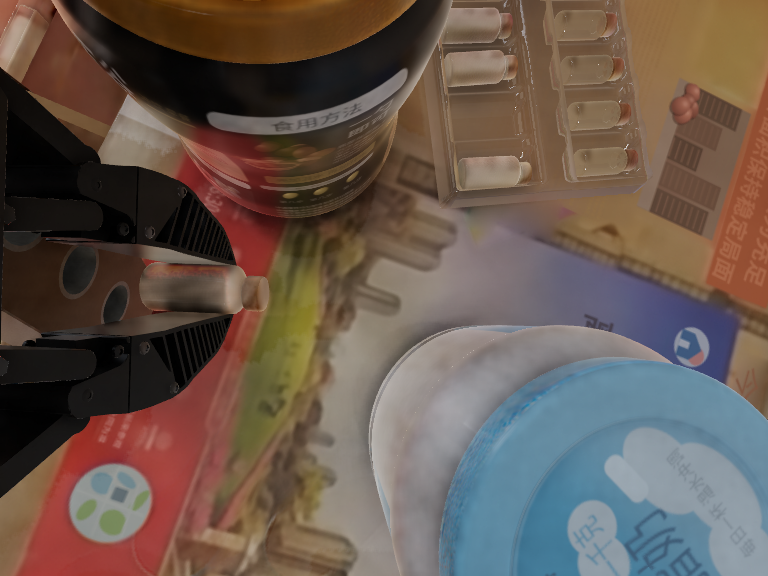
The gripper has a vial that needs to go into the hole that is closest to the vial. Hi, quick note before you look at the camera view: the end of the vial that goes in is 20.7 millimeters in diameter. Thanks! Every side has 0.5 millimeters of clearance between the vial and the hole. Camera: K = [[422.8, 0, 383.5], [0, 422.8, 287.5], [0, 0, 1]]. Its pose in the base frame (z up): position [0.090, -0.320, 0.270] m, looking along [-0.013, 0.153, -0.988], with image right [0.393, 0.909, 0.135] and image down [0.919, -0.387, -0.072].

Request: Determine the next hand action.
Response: Tilt the vial's rear end 10 degrees down in the image and 12 degrees away from the camera, pivoting on its leading end. Then push it straight in.

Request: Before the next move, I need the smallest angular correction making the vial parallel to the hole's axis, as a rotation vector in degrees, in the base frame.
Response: [-9, 7, -10]

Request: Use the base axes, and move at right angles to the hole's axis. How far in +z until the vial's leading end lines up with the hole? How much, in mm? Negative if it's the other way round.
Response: 0.3

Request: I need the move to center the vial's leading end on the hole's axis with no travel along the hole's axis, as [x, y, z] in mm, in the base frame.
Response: [0.0, 0.0, 0.3]
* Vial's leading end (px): x=152, y=286
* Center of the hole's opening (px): x=80, y=269
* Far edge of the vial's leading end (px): x=166, y=288
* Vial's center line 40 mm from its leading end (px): x=243, y=290
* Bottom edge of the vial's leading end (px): x=149, y=310
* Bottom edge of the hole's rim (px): x=72, y=294
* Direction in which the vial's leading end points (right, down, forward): [-1.00, -0.04, 0.07]
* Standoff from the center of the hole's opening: 29.4 mm
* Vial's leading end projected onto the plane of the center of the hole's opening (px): x=80, y=269
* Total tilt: 15 degrees
